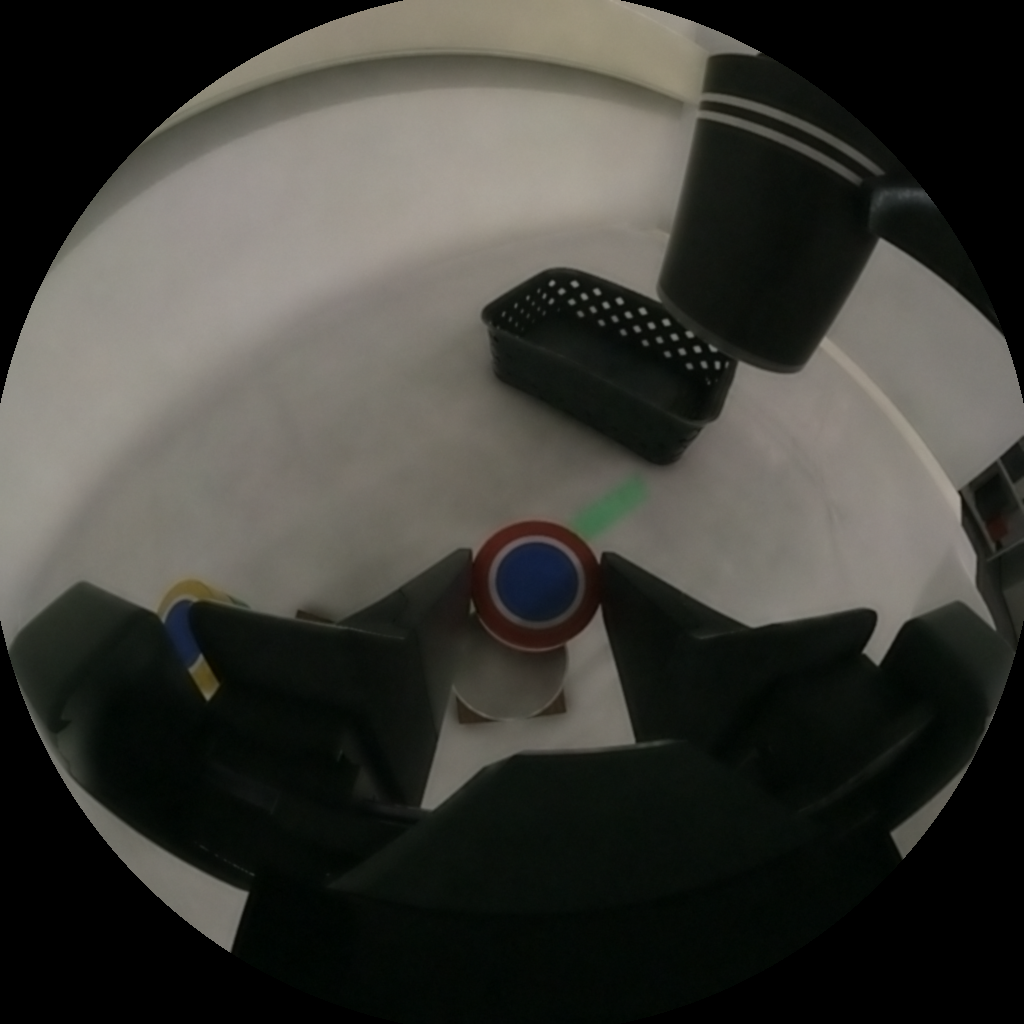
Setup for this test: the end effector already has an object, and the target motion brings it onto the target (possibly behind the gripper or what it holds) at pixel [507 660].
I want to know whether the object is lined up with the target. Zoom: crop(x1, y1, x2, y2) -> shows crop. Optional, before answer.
crop(250, 360, 670, 780)
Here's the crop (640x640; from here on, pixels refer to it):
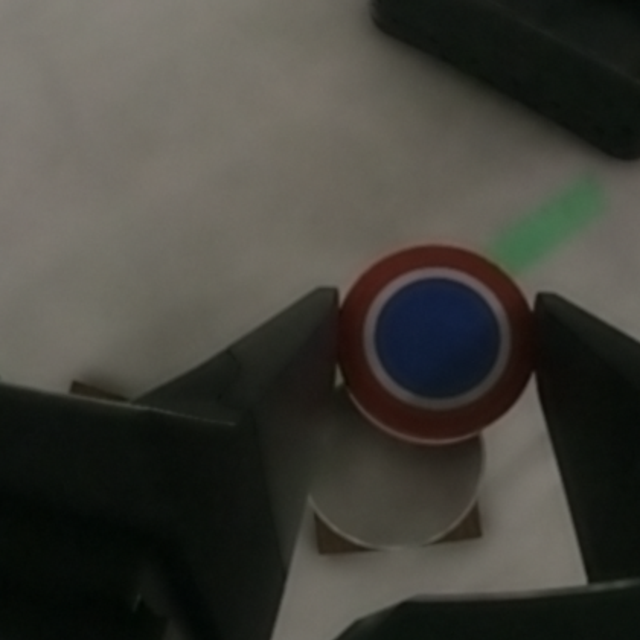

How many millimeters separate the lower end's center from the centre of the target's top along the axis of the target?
Can't tell exactly when looking along the axis: roughly 0 to 7 mm. A look from the side would settle it.

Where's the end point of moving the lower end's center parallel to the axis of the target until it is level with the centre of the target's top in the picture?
(432, 353)

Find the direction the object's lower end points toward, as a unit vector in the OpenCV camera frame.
[-0.02, 0.44, 0.90]

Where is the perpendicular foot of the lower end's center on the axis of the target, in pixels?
(392, 457)

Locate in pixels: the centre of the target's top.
(392, 458)

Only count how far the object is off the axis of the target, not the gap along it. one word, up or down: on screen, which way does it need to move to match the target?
down

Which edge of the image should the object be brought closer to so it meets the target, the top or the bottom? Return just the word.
bottom

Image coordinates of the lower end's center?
(432, 352)

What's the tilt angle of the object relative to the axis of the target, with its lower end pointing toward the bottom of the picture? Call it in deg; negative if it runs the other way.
0

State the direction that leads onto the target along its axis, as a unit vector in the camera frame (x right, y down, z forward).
[-0.01, 0.45, 0.89]

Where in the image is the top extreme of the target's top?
(392, 366)

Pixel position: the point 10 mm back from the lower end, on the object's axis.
(436, 340)

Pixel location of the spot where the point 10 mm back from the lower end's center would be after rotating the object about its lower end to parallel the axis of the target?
(436, 340)

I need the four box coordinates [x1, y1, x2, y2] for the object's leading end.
[339, 266, 523, 444]

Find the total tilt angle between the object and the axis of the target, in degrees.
0
